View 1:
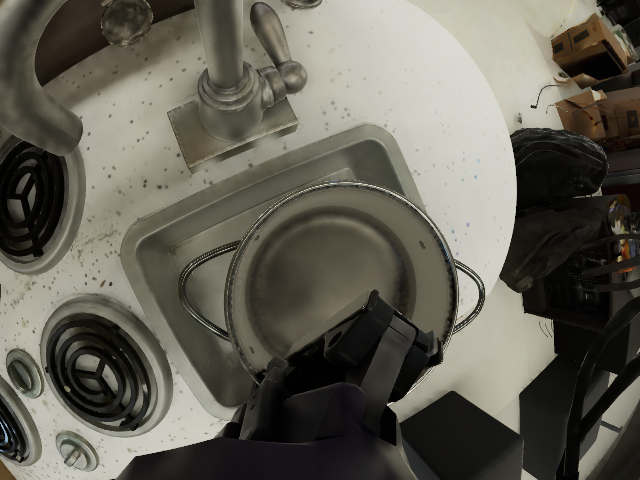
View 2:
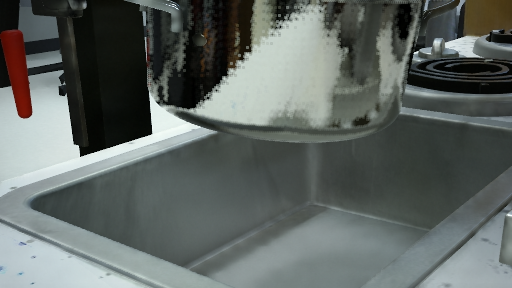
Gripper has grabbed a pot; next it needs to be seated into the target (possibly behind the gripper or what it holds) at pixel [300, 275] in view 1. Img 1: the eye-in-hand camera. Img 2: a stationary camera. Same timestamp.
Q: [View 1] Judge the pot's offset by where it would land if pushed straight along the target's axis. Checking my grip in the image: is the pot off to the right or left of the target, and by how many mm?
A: Right, 16 mm
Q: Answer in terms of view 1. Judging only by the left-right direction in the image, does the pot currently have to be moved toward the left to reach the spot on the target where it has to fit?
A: Yes
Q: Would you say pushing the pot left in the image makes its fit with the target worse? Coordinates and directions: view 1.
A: No
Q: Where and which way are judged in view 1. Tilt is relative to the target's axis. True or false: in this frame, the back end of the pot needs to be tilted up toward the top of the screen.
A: False
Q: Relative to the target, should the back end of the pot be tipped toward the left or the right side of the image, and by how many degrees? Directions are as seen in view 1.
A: Toward the right side, 5 degrees
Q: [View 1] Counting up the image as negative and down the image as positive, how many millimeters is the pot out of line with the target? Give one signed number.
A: +9 mm
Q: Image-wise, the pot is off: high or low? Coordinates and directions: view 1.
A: Low
